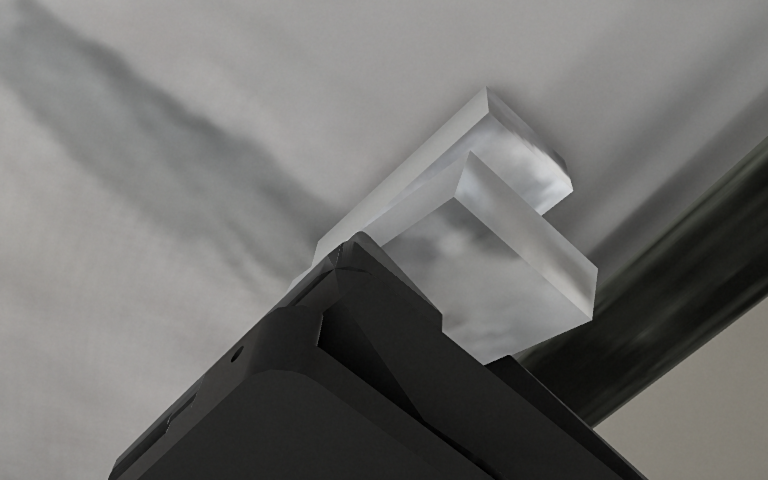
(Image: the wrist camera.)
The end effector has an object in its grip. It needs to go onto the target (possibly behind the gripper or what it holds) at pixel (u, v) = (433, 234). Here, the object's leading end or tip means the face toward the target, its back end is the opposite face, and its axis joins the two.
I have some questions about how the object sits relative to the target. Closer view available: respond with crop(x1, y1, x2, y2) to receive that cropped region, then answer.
crop(170, 0, 630, 460)
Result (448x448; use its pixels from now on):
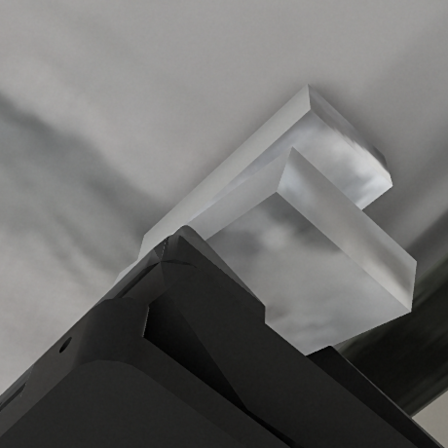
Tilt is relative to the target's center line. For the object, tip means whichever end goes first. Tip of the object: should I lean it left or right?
Left.
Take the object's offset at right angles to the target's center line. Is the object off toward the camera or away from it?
toward
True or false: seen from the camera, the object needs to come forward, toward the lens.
False
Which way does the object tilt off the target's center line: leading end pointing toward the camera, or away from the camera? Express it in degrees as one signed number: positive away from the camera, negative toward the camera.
-9
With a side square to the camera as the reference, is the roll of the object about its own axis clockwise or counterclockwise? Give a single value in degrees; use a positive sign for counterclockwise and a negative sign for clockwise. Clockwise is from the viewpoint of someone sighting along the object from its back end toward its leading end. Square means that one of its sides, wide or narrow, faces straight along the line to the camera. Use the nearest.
-29
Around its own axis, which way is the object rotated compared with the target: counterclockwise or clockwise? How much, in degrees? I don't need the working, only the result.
Counterclockwise, 1°
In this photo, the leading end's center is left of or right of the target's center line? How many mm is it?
Left, 1 mm
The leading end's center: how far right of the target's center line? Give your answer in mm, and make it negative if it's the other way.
-1
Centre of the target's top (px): (257, 228)
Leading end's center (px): (253, 267)
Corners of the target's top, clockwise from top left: (134, 266), (310, 107), (394, 185), (214, 325)
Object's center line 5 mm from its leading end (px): (249, 280)
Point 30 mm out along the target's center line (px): (255, 289)
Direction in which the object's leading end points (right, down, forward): [0.29, -0.66, 0.69]
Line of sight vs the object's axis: 48°
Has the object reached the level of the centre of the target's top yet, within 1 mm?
No
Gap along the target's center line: 23 mm
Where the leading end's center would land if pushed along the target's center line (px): (255, 223)
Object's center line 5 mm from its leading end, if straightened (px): (253, 278)
